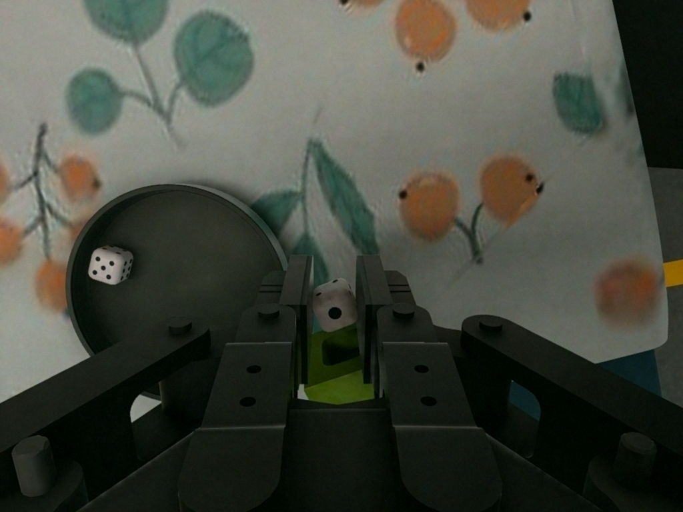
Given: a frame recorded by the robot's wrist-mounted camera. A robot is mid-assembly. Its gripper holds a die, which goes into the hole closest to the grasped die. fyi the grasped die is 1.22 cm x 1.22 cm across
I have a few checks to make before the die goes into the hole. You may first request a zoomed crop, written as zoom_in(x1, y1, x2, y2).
zoom_in(290, 280, 410, 400)
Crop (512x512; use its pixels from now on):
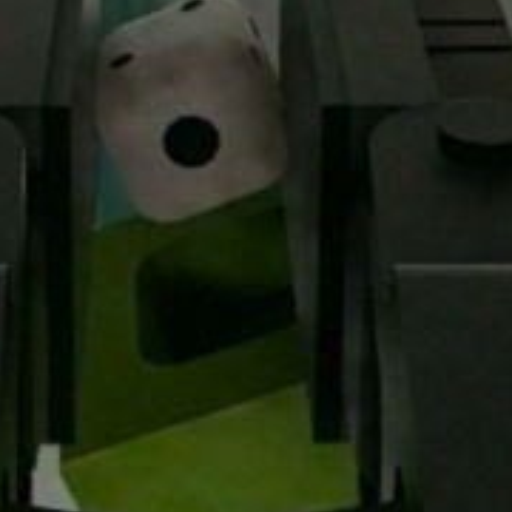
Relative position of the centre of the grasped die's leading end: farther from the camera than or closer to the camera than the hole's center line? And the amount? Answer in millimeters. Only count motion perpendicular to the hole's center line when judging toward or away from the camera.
Farther, 2.8 mm
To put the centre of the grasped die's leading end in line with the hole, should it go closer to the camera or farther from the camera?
Closer
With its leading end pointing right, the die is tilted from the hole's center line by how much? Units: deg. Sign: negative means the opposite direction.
0.0
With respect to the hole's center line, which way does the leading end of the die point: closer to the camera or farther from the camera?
Closer
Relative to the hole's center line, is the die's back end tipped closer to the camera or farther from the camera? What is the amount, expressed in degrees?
Farther, 9.9 degrees
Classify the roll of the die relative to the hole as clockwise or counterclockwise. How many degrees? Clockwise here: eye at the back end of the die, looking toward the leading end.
Counterclockwise, 1.1 degrees
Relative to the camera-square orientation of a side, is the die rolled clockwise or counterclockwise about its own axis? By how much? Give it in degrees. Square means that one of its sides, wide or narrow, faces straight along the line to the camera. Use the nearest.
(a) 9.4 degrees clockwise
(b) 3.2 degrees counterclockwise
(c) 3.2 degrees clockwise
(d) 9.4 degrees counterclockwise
a
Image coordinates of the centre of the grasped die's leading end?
[223, 177]
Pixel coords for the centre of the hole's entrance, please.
[227, 282]
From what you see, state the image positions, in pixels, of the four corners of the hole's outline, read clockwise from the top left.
[133, 254], [309, 194], [329, 313], [139, 377]
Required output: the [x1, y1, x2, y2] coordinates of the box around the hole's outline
[133, 194, 329, 377]
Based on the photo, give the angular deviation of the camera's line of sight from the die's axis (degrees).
66.1 degrees
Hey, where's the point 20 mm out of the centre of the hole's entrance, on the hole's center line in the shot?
[124, 65]
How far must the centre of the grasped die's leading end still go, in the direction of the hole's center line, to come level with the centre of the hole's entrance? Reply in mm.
6.4 mm
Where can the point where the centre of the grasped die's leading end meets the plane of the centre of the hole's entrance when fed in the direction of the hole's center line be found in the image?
[254, 244]
